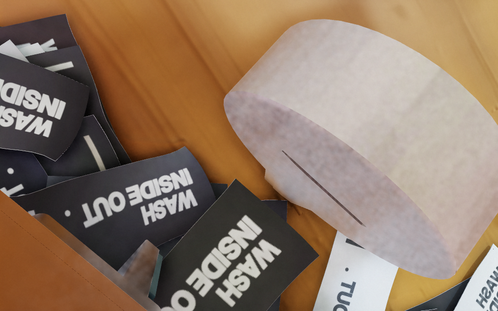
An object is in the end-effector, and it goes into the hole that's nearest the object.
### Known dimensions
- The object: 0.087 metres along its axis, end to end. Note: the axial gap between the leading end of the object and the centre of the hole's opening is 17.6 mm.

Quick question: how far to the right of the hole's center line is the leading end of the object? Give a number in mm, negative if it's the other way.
-6.4
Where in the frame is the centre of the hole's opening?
(323, 189)
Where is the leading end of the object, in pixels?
(278, 215)
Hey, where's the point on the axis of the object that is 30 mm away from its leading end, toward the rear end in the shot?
(221, 282)
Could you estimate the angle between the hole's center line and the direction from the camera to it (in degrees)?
76°
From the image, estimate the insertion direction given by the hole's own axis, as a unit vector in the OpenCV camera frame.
[0.65, -0.74, 0.19]
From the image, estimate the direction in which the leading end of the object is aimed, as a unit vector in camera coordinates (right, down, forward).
[0.66, -0.74, 0.12]
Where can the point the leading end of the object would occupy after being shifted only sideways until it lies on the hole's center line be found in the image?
(292, 227)
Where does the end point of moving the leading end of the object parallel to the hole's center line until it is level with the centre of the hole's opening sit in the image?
(310, 177)
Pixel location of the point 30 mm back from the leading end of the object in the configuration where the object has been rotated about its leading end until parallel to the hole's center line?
(222, 283)
